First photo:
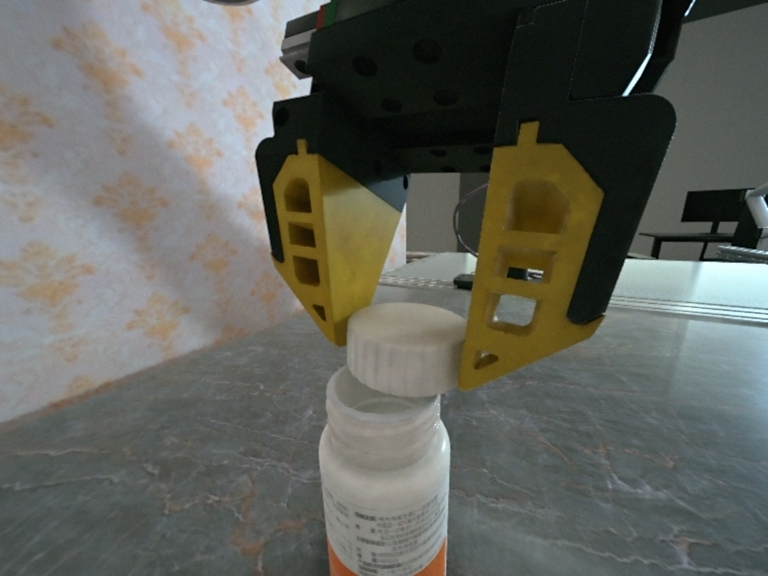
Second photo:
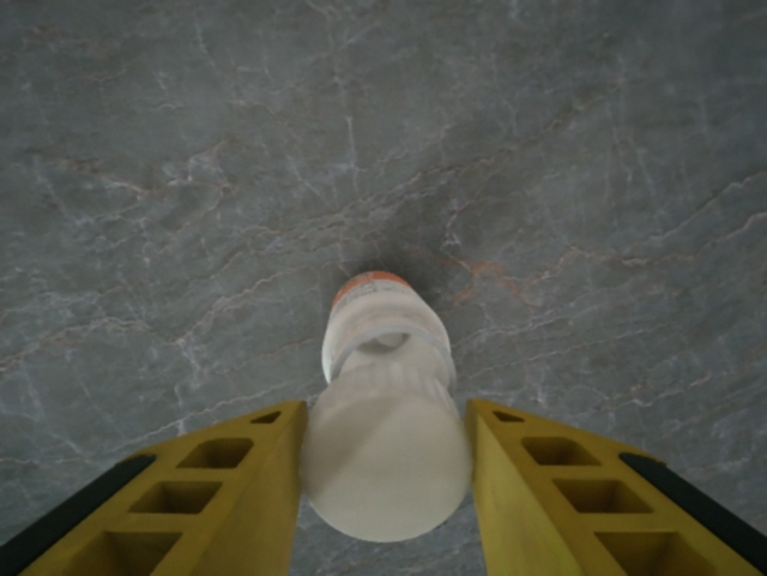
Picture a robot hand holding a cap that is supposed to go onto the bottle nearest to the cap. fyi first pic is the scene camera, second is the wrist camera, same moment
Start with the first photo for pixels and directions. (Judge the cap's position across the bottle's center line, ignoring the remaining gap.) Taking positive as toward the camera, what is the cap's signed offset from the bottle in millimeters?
-9.3 mm

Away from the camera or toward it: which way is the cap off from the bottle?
away

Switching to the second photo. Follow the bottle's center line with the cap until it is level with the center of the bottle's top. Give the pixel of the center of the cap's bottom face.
(384, 426)

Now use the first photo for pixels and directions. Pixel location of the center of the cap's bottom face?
(406, 359)

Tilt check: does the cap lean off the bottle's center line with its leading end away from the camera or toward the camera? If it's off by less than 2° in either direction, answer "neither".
neither

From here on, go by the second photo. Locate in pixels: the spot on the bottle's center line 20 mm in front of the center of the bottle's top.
(404, 428)

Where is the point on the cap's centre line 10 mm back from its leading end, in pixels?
(386, 456)

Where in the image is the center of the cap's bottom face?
(384, 432)

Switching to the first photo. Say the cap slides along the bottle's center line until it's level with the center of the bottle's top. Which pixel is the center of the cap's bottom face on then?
(406, 366)

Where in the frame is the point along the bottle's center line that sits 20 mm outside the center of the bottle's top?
(381, 323)

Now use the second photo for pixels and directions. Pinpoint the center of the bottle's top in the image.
(394, 386)

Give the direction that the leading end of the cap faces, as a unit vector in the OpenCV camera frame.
[-0.02, -0.19, 0.98]

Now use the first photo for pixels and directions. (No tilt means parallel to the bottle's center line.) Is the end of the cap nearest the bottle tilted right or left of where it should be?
left

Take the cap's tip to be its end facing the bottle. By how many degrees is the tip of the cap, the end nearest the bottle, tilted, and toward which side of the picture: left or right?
3° to the left

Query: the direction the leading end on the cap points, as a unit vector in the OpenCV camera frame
[-0.03, 0.97, 0.26]

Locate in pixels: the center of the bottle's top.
(382, 381)
